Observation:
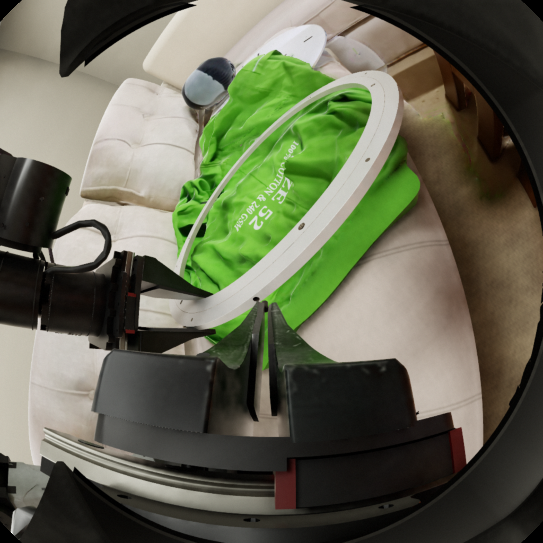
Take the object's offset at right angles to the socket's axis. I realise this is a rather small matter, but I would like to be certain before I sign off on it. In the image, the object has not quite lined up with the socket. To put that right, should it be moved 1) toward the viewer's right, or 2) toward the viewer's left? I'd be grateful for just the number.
2

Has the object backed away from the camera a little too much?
No

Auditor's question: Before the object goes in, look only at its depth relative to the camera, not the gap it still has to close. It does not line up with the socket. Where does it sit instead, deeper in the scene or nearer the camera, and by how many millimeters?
Nearer the camera, 2.6 mm
